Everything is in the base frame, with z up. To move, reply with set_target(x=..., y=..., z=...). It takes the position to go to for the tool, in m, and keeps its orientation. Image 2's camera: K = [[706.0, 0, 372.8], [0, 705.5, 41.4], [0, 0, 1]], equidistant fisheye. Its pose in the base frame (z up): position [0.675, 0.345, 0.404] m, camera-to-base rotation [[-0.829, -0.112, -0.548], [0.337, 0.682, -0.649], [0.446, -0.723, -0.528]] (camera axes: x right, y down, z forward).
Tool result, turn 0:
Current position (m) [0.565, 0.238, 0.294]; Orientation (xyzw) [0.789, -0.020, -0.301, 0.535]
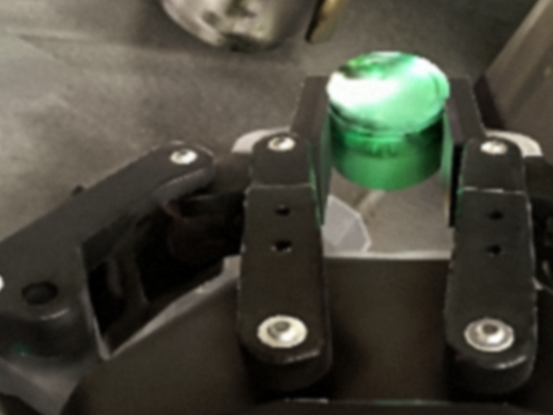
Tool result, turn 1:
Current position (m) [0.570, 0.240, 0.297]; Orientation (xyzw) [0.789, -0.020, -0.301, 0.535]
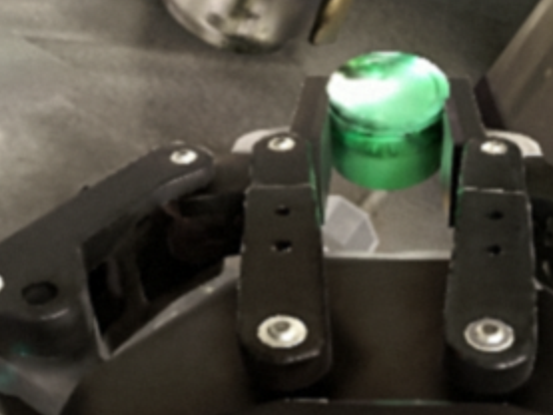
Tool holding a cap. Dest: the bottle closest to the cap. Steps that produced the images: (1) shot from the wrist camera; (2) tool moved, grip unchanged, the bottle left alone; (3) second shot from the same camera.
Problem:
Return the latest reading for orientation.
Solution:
[0.789, -0.020, -0.301, 0.535]

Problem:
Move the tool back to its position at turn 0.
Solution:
set_target(x=0.565, y=0.238, z=0.294)

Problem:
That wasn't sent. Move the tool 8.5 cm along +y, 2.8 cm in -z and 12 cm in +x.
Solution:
set_target(x=0.690, y=0.325, z=0.269)
